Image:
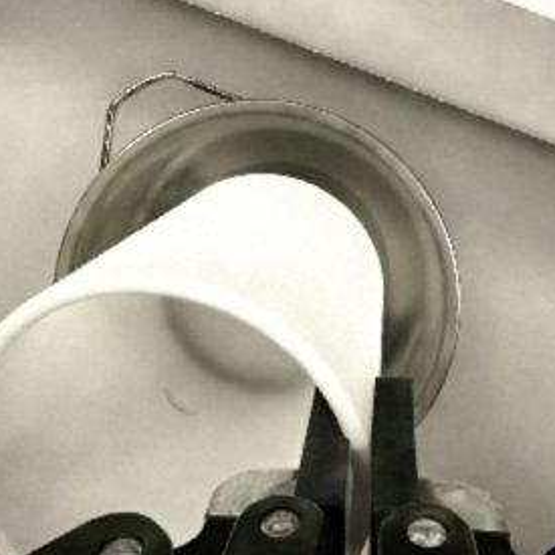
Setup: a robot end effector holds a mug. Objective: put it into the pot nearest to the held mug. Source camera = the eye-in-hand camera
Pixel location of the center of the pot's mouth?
(256, 303)
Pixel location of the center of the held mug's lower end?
(268, 284)
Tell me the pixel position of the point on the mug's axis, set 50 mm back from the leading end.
(216, 375)
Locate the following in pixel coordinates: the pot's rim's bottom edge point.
(256, 494)
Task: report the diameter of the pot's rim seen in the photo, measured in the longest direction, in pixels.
383 px
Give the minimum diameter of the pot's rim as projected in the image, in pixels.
377 px
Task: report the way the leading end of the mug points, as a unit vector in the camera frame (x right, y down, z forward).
[0.11, -0.25, 0.96]
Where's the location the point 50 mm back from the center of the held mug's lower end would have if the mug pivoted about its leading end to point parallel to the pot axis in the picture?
(241, 322)
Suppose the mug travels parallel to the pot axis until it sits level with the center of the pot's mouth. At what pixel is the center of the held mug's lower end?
(272, 279)
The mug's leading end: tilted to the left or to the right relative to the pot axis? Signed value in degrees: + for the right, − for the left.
6
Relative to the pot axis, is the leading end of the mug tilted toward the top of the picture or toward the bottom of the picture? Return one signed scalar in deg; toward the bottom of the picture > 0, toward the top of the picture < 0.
-13
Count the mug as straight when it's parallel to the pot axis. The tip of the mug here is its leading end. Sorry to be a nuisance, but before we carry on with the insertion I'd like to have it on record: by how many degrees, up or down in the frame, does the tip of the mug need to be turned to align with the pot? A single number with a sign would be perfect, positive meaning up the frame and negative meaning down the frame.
-13°
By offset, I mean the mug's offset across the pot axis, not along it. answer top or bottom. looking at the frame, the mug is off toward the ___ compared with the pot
top
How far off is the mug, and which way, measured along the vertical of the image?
7.1 mm toward the top
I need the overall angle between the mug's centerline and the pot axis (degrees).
15°
